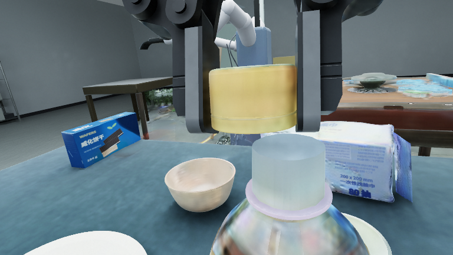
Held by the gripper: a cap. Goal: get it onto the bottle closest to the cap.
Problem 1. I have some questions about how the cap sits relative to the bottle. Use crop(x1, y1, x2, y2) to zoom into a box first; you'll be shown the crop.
crop(110, 0, 360, 250)
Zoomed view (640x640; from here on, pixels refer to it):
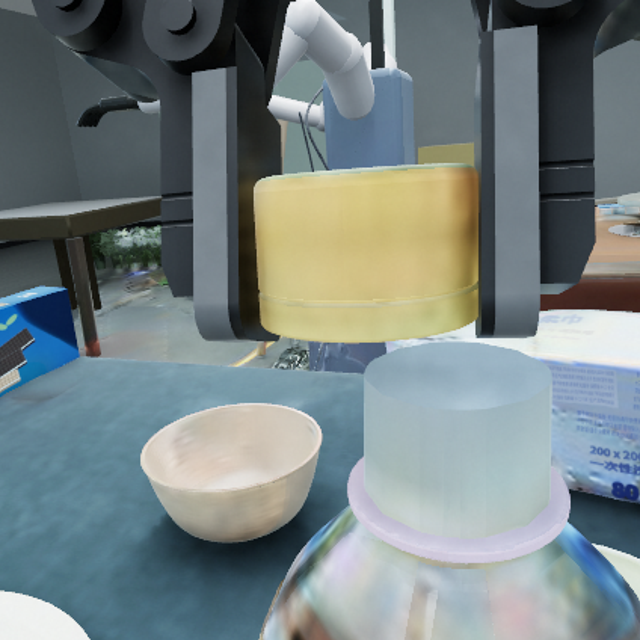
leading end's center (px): (367, 316)
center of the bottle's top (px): (454, 370)
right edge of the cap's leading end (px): (478, 313)
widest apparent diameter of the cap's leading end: 218 px
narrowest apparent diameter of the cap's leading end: 46 px
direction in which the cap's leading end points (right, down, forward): [0.06, 0.97, 0.22]
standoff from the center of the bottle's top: 8.9 mm
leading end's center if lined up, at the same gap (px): (454, 314)
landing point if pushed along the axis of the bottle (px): (370, 371)
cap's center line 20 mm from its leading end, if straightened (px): (360, 179)

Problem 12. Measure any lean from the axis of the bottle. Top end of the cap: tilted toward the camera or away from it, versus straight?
Away

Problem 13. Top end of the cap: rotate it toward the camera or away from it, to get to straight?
Toward
